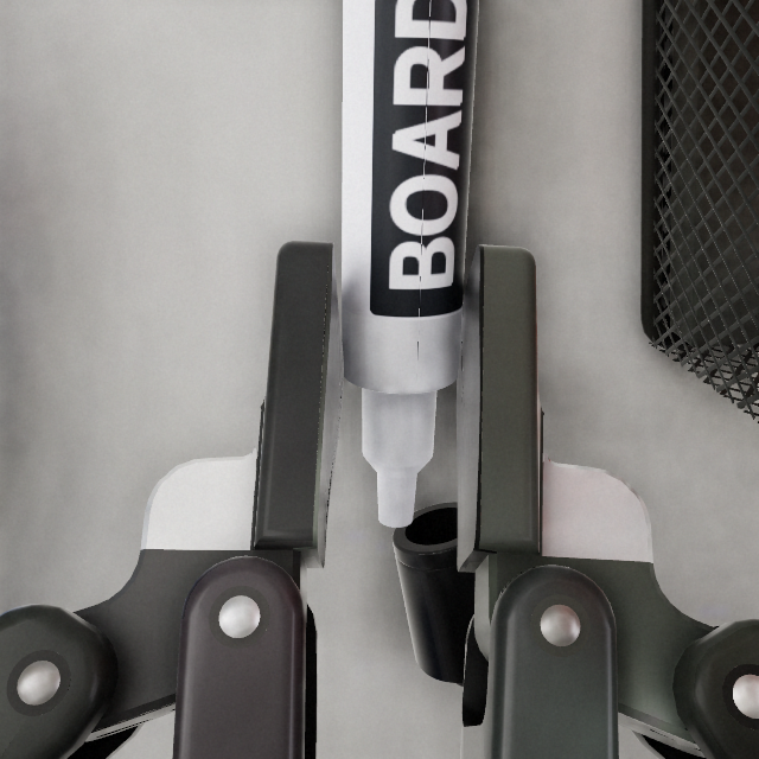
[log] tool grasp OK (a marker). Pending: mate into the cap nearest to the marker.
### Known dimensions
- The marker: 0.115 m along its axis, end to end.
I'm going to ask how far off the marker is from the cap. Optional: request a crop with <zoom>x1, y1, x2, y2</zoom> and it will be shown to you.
<zoom>240, 280, 590, 630</zoom>
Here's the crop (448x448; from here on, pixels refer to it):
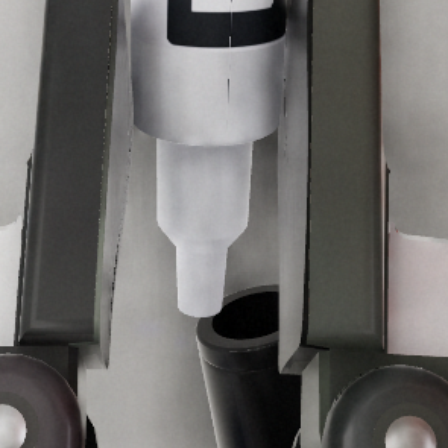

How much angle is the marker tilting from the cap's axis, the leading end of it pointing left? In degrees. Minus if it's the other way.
15

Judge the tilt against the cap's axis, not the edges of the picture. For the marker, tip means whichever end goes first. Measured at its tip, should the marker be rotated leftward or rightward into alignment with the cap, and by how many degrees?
Rightward, 15°

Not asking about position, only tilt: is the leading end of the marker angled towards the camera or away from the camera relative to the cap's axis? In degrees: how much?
away, 2 deg

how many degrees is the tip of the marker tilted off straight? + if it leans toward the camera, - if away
-2°

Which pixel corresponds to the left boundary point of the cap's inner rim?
(211, 326)

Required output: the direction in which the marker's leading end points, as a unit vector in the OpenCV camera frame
[-0.02, 0.94, 0.33]

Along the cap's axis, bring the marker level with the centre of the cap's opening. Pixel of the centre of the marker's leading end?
(206, 337)

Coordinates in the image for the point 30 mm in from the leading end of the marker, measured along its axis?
(206, 70)

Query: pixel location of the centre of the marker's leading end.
(199, 313)

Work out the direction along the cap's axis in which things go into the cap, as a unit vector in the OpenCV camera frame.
[0.25, 0.92, 0.30]

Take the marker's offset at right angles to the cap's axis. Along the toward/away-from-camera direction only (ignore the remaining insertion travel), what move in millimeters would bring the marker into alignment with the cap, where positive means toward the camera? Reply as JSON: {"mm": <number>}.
{"mm": -2}

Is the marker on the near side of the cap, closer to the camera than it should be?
Yes

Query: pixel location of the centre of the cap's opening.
(255, 314)

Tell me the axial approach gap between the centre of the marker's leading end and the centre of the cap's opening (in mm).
3 mm

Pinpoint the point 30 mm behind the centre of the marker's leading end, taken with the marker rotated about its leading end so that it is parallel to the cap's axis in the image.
(133, 78)
